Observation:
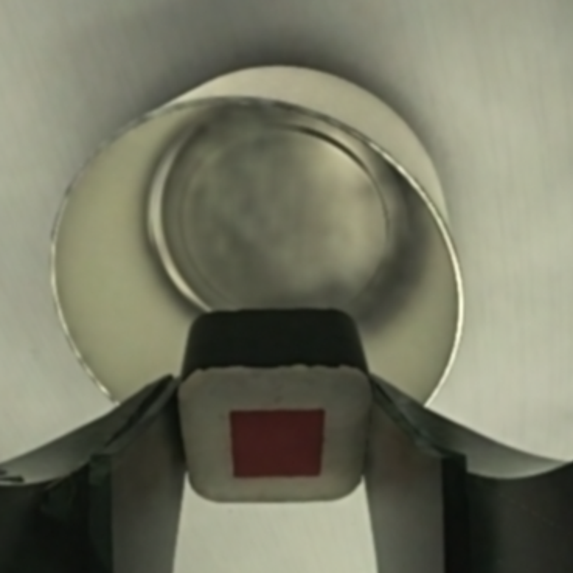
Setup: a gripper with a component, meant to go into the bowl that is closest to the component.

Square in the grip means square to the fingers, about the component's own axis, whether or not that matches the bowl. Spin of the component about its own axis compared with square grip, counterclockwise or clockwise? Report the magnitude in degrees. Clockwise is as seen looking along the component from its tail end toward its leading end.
1 degree clockwise
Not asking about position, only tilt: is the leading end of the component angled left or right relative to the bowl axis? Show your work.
Leading end at [273, 377]
20 mm back along its center line: [275, 428]
If it were straight, that would be at [257, 428]
The difference has a component of 16.7 px right
At about 4.32 px/mm, that's 16.7 / 4.32 = 3.9 mm
Its tail end leans asin(3.9 / 20) = 11° that way, so its leading end points left
Answer: left
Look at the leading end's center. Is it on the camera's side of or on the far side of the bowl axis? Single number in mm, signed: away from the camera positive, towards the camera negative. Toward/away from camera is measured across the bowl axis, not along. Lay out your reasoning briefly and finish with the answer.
Leading end at [273, 377], bowl at [241, 316]
Gap along the axis ≈ 8.9 mm
Pushed straight in, it lands at [279, 357]
Its miss has a component of 25.2 px away from the camera
Scale that way ≈ 3.08 px/mm
Offset = 25.2 / 3.08 = 8.2 mm
Answer: 8.2
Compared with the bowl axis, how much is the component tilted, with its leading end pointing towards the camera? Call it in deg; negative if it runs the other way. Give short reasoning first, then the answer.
Leading end at [273, 377]
20 mm back along its center line: [275, 428]
If it were straight, that would be at [257, 428]
The difference has a component of 4.4 px towards the camera
At about 3.15 px/mm, that's 4.4 / 3.15 = 1.4 mm
Its tail end leans asin(1.4 / 20) = 4° that way, so its leading end points away from the camera
Answer: -4
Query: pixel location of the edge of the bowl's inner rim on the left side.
[54, 247]
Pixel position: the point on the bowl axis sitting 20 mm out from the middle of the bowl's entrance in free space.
[222, 359]
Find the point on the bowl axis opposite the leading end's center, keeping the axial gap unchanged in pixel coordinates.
[233, 334]
